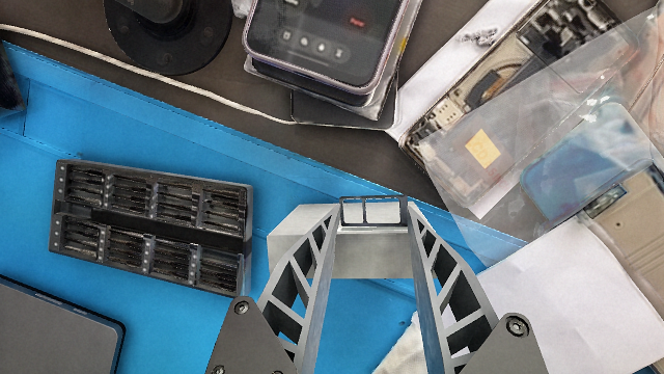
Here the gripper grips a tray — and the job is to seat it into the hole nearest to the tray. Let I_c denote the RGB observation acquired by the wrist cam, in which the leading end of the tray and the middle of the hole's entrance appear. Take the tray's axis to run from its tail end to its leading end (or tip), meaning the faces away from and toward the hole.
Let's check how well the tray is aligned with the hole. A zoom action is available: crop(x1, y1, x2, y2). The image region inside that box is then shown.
crop(310, 130, 500, 320)
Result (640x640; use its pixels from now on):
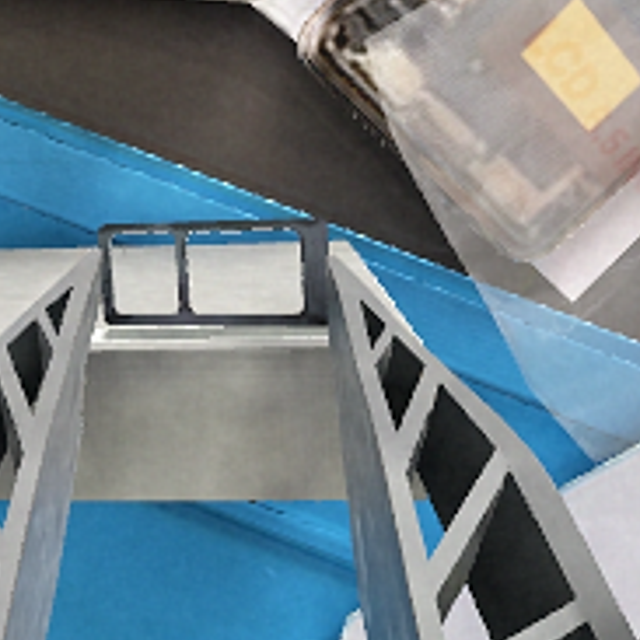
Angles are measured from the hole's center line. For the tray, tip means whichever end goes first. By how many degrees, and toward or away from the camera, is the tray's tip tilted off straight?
14.2 degrees, toward the camera.
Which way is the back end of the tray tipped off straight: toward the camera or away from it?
The back end is tipped away from the camera.
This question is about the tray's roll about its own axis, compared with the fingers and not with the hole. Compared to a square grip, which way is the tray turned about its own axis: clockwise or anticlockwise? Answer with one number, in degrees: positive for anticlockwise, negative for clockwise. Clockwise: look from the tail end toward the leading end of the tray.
-1.9
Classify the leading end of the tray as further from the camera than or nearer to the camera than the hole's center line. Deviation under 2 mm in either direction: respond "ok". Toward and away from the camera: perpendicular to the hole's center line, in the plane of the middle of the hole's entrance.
nearer
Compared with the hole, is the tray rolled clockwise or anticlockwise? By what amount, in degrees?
clockwise, 1.9 deg
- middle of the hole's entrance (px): (219, 332)
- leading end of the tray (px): (216, 328)
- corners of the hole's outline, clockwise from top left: (103, 329), (336, 324), (342, 336), (100, 340)
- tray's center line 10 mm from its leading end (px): (214, 254)
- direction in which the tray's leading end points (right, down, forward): [0.02, 0.99, -0.10]
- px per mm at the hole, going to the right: 6.7
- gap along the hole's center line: 6 mm
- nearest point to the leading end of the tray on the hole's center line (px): (217, 296)
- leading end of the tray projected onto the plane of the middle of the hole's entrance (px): (218, 369)
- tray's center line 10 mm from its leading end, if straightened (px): (214, 255)
